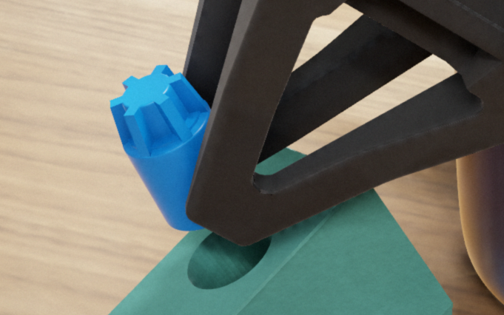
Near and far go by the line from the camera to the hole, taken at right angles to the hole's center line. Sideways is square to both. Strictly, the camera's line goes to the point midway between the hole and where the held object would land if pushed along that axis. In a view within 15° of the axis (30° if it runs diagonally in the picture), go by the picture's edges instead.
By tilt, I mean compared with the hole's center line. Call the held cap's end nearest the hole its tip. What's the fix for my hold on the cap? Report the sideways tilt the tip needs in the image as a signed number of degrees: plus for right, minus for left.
7°
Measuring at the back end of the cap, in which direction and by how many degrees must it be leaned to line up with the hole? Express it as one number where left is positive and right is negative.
+7°
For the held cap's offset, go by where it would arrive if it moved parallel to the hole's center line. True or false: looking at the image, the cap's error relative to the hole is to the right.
True
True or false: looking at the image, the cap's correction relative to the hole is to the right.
False
